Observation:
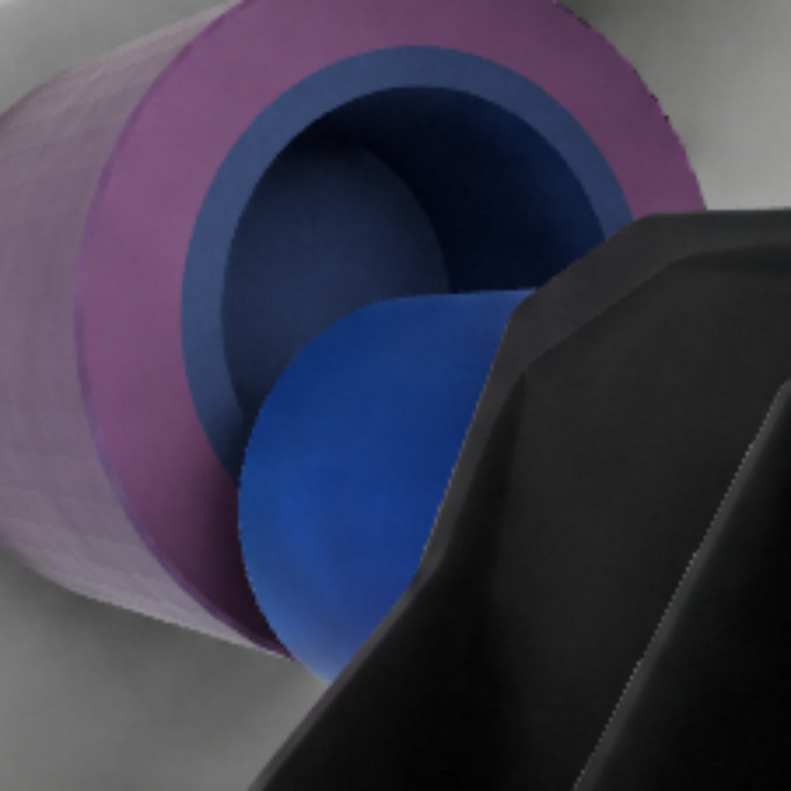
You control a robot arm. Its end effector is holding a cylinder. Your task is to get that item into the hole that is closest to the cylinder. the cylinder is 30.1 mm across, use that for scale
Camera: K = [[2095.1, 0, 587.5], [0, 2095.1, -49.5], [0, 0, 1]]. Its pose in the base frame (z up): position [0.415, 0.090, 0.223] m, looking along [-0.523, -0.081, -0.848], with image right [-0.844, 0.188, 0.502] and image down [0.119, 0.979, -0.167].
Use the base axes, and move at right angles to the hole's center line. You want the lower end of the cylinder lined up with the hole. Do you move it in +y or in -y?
-y
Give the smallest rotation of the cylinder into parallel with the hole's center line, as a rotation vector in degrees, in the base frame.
[1, 4, 0]
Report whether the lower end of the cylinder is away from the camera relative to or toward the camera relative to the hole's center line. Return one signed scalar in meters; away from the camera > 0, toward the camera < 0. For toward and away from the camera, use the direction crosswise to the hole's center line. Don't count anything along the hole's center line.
-0.0039
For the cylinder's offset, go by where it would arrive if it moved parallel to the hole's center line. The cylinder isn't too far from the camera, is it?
No, it isn't.
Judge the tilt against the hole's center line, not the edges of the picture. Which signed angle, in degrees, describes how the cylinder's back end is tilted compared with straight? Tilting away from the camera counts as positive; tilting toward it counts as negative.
+4°
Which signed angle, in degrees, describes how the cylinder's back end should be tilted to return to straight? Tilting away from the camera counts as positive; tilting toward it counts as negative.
-4°
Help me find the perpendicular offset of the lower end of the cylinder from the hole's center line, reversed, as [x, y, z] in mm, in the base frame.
[-7.4, -13.2, 0.0]
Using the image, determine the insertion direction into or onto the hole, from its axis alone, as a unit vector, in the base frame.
[0.00, 0.00, -1.00]
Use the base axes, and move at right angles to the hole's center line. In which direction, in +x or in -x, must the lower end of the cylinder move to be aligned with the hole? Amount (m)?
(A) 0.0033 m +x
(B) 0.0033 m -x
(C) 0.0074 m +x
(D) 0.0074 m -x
D
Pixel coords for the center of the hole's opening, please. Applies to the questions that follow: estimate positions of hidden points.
(428, 305)
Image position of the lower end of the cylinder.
(414, 494)
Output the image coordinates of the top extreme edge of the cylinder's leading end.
(423, 296)
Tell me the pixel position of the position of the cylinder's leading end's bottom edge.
(404, 700)
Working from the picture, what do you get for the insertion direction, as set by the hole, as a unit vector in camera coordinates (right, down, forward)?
[-0.50, 0.17, 0.85]
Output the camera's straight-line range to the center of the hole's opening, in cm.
17.4 cm
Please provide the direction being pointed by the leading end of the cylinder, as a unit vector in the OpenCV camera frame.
[-0.56, 0.15, 0.81]
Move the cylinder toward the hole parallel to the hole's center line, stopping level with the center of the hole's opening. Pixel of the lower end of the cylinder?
(375, 489)
